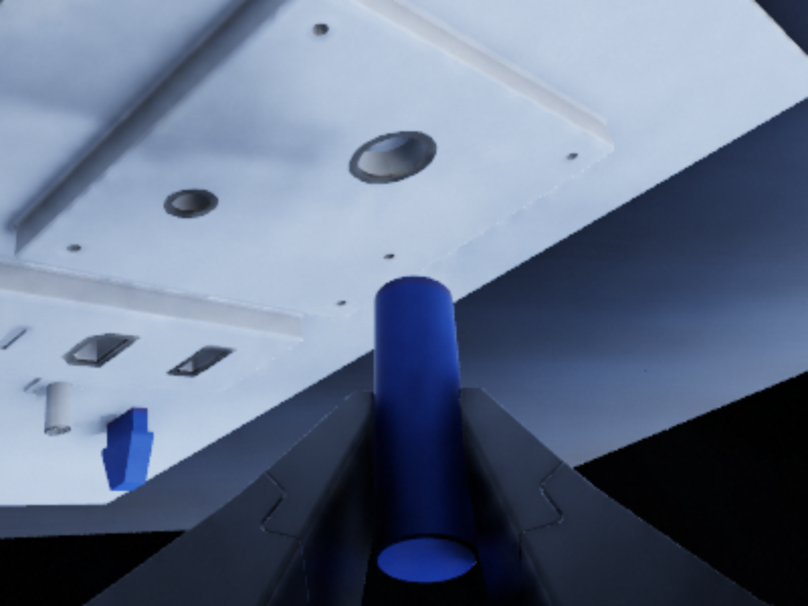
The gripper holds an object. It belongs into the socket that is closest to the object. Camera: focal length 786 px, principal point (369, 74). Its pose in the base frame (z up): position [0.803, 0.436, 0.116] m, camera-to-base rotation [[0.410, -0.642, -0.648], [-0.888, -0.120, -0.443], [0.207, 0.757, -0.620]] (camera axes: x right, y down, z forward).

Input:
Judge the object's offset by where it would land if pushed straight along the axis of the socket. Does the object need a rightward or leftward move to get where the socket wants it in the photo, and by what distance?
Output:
Rightward, 3.7 mm
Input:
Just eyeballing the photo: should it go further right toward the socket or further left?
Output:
It should go further right.
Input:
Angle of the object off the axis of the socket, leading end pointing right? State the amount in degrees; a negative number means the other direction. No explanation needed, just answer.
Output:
9
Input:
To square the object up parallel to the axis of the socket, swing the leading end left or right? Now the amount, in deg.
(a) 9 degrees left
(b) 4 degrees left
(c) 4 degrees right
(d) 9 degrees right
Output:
a
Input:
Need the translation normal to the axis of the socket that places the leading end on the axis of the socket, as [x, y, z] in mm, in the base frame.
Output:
[-2.7, -6.3, 0.0]
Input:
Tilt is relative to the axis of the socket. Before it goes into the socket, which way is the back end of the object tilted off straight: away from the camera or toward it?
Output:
The back end is tilted 17° toward the camera.
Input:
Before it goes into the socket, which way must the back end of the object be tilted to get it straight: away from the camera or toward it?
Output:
The back end must be tilted 17° away from the camera.
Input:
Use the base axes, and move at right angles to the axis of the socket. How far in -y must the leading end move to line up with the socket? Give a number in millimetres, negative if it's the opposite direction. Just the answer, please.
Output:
6.3
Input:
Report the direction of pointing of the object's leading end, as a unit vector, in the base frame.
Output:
[-0.15, -0.29, -0.94]
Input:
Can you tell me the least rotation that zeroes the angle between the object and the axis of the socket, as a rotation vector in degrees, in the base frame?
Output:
[17, -9, 0]
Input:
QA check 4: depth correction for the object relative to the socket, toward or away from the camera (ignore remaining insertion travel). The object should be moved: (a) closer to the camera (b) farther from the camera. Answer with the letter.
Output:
b
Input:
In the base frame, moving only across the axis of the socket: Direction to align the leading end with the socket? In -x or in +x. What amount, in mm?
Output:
2.7 mm -x
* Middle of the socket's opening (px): (393, 158)
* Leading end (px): (413, 299)
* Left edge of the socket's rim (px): (358, 167)
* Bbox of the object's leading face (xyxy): [374, 273, 452, 324]
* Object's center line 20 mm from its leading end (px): (417, 388)
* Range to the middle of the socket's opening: 19.0 cm
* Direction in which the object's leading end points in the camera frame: [0.00, -0.58, 0.81]
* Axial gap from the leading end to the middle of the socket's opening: 37.7 mm
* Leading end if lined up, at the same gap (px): (433, 305)
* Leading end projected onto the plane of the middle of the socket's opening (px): (374, 149)
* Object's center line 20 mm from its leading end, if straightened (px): (438, 398)
